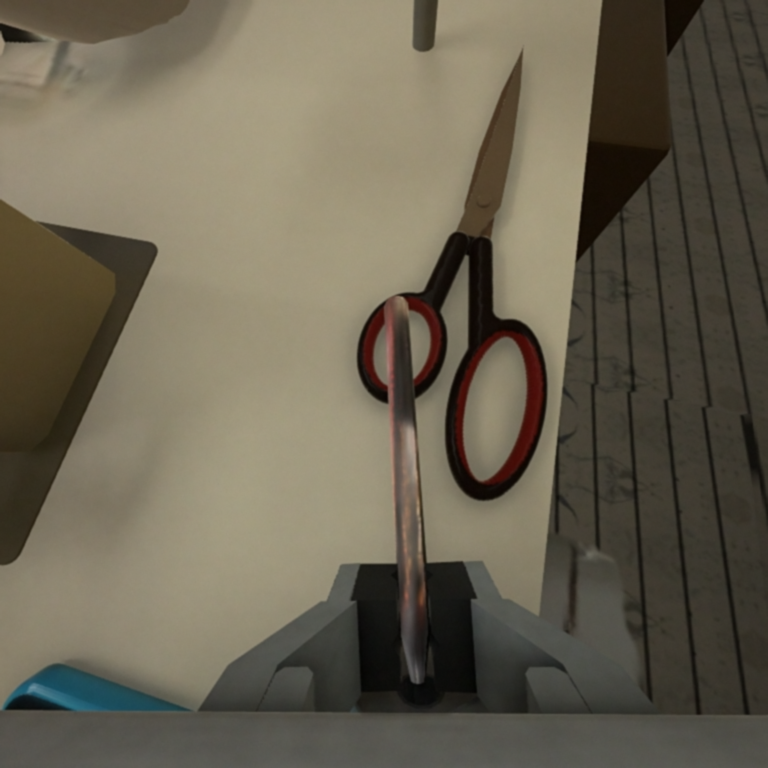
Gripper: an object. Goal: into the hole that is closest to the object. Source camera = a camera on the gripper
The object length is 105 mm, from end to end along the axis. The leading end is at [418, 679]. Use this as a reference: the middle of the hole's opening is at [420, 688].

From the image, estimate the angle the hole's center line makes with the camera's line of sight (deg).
58 deg

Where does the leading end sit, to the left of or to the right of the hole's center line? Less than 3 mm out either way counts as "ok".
ok

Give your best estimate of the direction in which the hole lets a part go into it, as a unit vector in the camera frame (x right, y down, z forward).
[0.05, 0.97, -0.24]

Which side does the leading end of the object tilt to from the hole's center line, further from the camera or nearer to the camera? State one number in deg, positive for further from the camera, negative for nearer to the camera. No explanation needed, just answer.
-7

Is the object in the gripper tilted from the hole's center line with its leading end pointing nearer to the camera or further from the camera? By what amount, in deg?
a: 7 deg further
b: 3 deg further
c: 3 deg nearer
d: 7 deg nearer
d

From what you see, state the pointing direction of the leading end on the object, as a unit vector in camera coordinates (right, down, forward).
[0.04, 0.93, -0.36]

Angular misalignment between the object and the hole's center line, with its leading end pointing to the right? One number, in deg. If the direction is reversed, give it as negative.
0

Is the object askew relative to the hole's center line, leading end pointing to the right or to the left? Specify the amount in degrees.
0 deg

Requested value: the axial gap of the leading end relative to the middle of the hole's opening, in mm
2 mm

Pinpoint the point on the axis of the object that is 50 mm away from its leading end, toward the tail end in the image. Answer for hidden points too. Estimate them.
[404, 458]

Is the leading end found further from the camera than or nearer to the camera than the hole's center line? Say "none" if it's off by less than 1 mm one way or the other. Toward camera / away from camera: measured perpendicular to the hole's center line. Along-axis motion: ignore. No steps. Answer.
none
